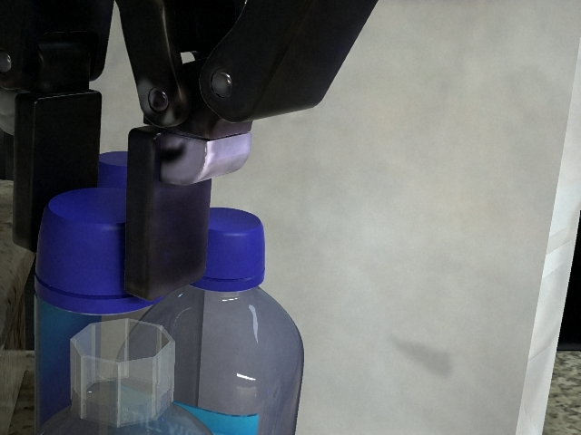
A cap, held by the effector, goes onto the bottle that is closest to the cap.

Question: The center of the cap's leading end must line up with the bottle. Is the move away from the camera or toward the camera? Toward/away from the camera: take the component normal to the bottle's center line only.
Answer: Away
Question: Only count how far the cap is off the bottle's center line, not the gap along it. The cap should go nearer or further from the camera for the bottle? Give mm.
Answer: Further, 5.7 mm.
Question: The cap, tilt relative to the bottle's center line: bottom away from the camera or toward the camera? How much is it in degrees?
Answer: Away, 1.3°
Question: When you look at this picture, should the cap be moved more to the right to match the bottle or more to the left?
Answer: right
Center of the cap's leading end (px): (103, 288)
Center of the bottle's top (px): (123, 340)
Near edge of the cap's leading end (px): (102, 318)
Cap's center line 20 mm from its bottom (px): (104, 210)
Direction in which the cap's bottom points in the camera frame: [-0.08, 0.94, 0.34]
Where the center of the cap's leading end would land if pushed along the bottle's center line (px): (102, 351)
